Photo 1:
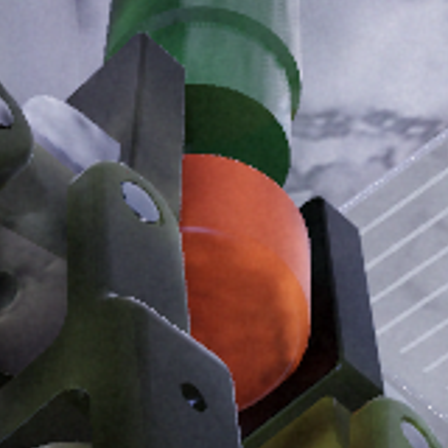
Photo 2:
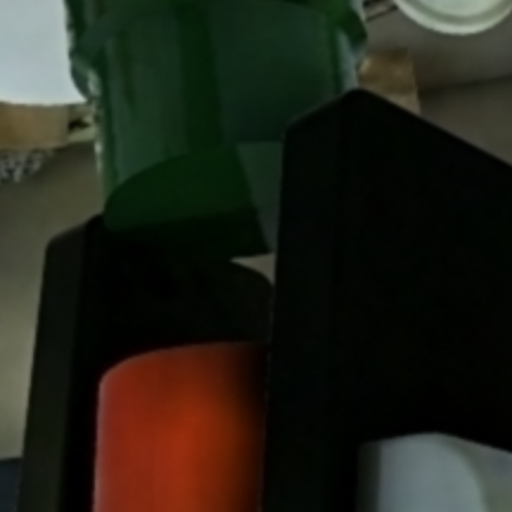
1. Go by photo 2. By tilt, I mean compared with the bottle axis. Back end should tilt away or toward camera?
toward
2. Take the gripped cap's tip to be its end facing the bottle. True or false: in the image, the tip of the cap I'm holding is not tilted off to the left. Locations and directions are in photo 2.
True
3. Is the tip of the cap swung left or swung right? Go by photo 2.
It's swung right.
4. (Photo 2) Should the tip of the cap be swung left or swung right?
It should be swung left.
